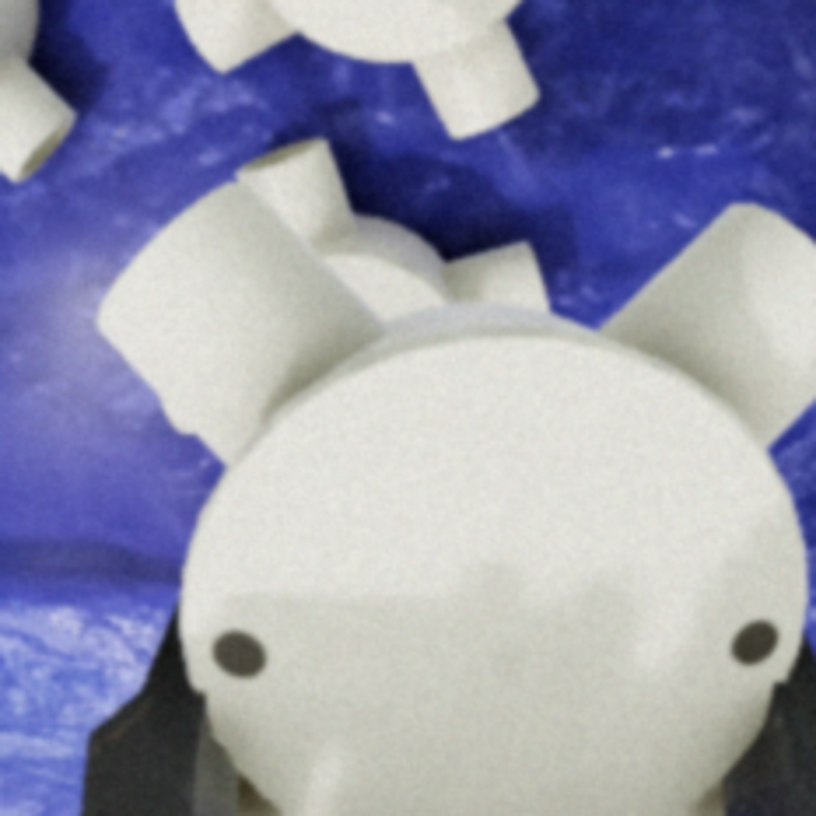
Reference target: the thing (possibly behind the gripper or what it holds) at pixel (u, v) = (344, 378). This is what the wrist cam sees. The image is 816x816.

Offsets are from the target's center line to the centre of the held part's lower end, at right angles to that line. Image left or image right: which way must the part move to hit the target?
Image left
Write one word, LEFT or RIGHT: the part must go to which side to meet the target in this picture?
LEFT
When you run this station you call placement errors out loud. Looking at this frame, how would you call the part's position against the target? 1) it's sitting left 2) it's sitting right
2
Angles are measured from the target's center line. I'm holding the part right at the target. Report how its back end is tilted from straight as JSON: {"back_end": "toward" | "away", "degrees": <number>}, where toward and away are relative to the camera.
{"back_end": "toward", "degrees": 18}
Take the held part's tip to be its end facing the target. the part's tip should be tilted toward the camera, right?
yes
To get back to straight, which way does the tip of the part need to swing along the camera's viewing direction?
Toward the camera
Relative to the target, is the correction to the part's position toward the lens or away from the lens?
Away from the lens
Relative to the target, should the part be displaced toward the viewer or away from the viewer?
Away from the viewer
